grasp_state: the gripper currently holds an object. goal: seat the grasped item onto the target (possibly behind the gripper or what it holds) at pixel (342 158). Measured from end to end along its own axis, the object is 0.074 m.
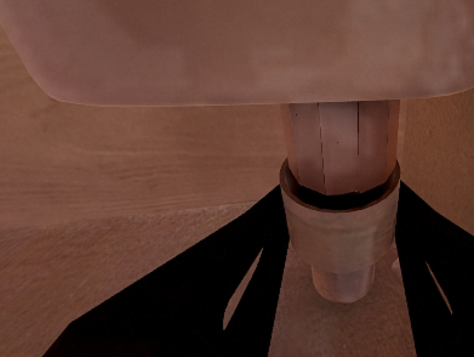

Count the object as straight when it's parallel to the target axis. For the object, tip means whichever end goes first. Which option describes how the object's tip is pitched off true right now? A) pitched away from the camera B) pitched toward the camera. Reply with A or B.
B
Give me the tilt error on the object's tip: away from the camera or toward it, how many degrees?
Toward the camera, 2°
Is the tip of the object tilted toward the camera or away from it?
toward
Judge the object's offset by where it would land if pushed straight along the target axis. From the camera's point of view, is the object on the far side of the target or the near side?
The near side
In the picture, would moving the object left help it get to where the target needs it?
No
